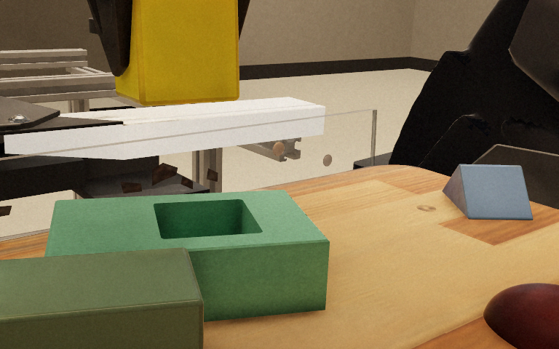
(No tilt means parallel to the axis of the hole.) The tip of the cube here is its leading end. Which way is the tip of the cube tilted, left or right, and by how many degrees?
Right, 2.0 degrees
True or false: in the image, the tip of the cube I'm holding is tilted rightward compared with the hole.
True
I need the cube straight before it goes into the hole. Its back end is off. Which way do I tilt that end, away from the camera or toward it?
Toward the camera.
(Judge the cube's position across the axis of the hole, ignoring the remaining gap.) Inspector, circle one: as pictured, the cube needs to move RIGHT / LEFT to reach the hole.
Right
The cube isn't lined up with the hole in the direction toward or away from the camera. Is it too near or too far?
Too near
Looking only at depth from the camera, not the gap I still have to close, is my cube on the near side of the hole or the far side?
It's on the near side.
